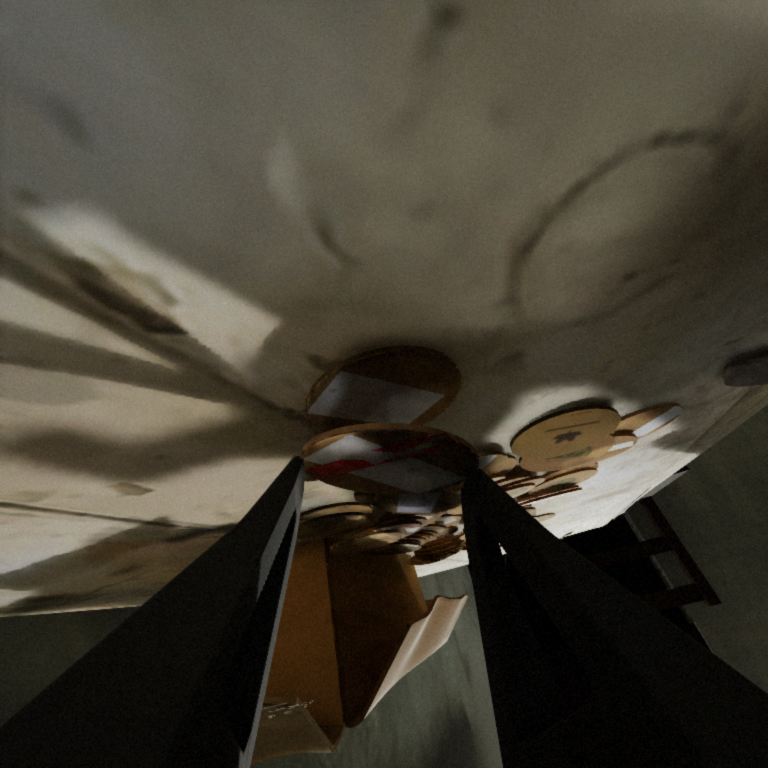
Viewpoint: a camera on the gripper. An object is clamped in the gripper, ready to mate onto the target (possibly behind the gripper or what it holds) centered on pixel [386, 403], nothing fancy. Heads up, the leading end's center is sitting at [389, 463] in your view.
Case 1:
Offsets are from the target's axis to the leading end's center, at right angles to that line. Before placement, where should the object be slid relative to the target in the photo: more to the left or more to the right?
It should be slid more to the right.
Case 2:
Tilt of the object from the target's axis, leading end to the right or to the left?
Right
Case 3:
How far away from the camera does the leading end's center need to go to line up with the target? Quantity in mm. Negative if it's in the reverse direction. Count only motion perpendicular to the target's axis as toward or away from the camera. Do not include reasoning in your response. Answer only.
-0.9
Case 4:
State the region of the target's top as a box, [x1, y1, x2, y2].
[306, 351, 460, 440]
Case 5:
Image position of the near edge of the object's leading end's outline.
[378, 422]
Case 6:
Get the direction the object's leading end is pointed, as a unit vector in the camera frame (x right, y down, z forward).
[0.03, -0.82, 0.56]
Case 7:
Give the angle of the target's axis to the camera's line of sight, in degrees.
59 deg
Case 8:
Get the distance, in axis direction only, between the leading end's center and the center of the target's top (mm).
21.5 mm
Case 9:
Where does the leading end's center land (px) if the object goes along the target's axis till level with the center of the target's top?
[376, 407]
